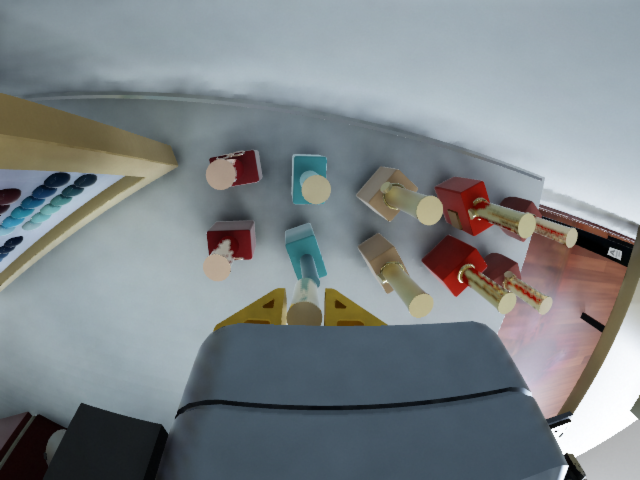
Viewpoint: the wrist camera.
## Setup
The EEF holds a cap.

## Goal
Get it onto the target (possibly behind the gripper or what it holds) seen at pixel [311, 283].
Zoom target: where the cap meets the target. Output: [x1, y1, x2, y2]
[240, 220, 340, 320]
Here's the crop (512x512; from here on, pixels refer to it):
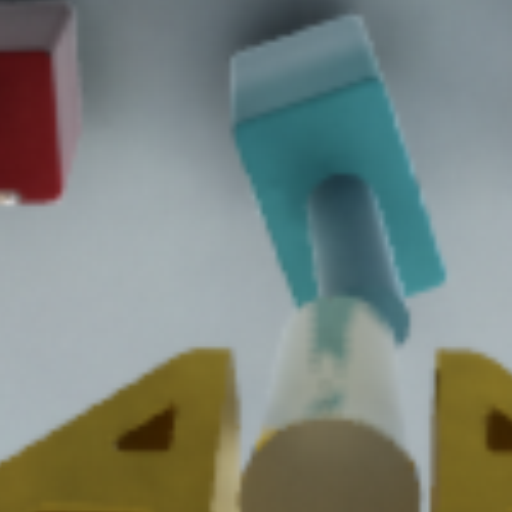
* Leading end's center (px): (337, 351)
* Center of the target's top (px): (367, 324)
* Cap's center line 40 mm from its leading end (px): (330, 483)
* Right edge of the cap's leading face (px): (396, 341)
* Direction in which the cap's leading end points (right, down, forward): [-0.03, -0.12, 0.99]
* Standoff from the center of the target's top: 3 mm
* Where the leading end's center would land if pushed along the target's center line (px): (336, 340)
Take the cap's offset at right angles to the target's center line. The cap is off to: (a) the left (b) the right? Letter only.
a
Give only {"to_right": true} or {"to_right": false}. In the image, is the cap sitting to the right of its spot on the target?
{"to_right": false}
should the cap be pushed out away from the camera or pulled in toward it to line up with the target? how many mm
pulled in toward the camera, 1 mm
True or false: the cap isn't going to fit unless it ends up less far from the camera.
True
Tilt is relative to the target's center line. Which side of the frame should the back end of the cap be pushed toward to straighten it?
Right
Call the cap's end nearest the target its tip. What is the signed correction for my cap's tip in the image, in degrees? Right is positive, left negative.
-3°
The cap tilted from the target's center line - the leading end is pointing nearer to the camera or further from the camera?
Further
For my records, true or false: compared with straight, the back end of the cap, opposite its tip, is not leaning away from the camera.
True
